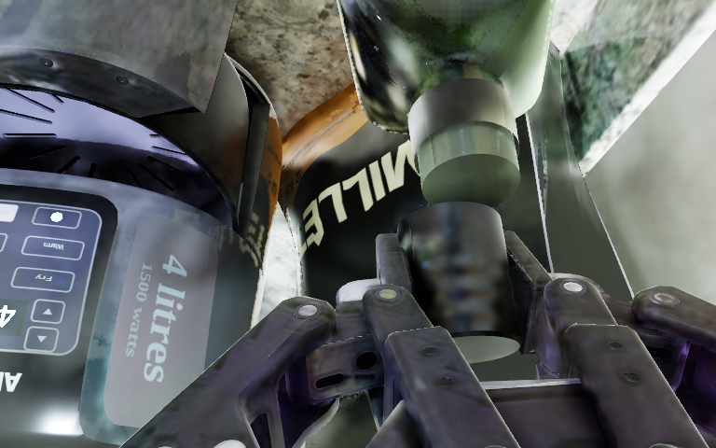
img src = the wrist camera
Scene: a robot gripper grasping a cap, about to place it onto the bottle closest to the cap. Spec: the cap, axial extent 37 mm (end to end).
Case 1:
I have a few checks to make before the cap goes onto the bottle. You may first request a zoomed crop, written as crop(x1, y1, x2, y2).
crop(330, 80, 650, 400)
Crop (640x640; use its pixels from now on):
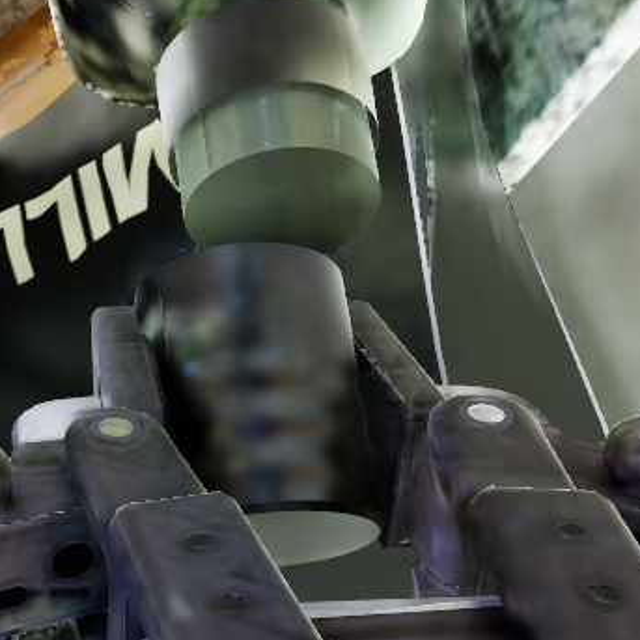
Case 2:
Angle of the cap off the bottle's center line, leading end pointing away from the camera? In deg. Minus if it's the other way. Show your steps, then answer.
If it were straight, the cap would be seen about 58° from end-on
It's seen about 63° from end-on
Its tail end leans 63 - 58 = 5° away from the camera, so its leading end points towards the camera
Final answer: -5
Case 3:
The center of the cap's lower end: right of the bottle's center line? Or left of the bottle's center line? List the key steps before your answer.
Leading end at (237, 294), bottle at (281, 210)
Gap along the axis ≈ 4.8 mm
Pushed straight on, it lands at (233, 268)
Its miss has a component of 55.3 px left
Scale that way ≈ 6.94 px/mm
Offset = 55.3 / 6.94 = 8.0 mm
Final answer: Left
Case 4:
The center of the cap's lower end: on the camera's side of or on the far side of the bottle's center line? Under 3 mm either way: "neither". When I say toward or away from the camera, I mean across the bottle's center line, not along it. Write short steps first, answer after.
Leading end at (237, 294), bottle at (281, 210)
Gap along the axis ≈ 4.8 mm
Pushed straight on, it lands at (233, 268)
Its miss has a component of 49.8 px away from the camera
Scale that way ≈ 3.9 px/mm
Offset = 49.8 / 3.9 = 12.8 mm
Final answer: Far side
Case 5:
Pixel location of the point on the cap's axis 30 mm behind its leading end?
(262, 488)
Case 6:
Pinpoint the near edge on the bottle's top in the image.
(275, 148)
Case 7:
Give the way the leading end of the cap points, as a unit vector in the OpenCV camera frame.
[-0.04, -0.88, 0.47]
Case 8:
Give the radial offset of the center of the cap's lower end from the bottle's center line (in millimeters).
15.1 mm
